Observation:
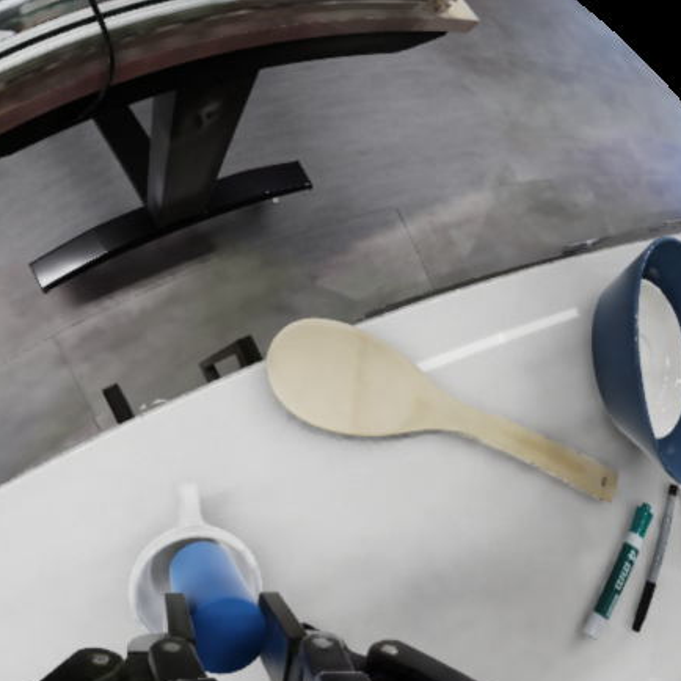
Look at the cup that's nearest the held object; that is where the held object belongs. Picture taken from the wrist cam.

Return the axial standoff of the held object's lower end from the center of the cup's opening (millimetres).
5
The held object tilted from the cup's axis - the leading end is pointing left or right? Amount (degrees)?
0°
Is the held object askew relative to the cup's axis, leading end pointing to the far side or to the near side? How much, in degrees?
1° to the near side
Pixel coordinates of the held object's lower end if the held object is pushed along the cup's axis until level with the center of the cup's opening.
(200, 569)
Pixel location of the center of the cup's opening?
(197, 596)
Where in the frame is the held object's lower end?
(201, 572)
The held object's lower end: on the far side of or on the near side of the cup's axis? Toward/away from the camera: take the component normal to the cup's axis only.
Near side
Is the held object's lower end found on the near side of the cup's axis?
Yes
